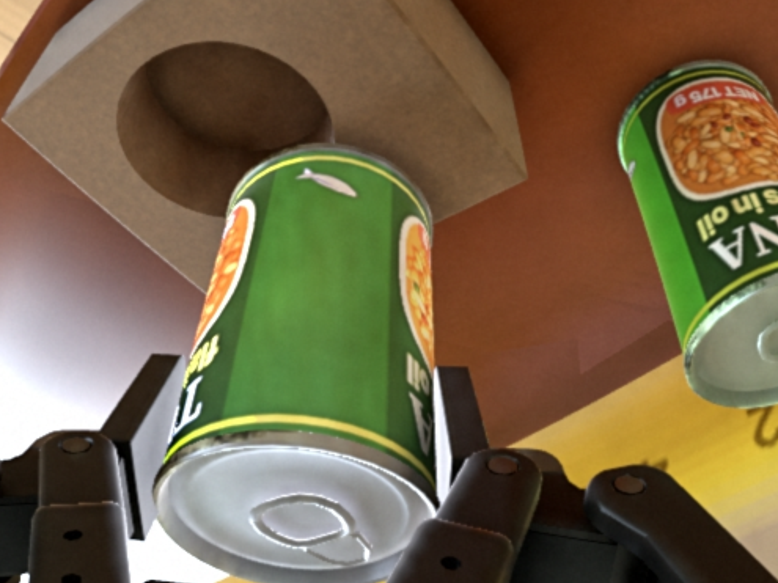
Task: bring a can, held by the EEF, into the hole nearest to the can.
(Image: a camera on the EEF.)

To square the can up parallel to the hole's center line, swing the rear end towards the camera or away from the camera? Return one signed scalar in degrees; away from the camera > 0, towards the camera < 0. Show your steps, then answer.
If it were straight, the can would be seen about 44° from end-on
It's seen about 39° from end-on
Its rear end leans 44 - 39 = 5° towards the camera, so its leading end points away from the camera
=> 5
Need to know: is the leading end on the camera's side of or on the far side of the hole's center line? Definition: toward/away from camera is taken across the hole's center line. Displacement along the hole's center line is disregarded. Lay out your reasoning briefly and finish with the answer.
Leading end at (329, 229), hole at (223, 137)
Gap along the axis ≈ 4.0 mm
Pushed straight in, it lands at (330, 218)
Its miss has a component of 62.1 px away from the camera
Scale that way ≈ 2.97 px/mm
Offset = 62.1 / 2.97 = 20.9 mm
=> Far side
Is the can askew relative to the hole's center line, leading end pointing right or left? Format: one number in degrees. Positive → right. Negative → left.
2
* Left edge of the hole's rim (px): (116, 119)
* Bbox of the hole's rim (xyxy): [116, 41, 334, 218]
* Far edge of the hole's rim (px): (215, 216)
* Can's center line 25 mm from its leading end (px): (321, 294)
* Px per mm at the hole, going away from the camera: 3.2
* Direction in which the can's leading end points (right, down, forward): [0.04, -0.61, 0.79]
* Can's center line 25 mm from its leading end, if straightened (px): (322, 302)
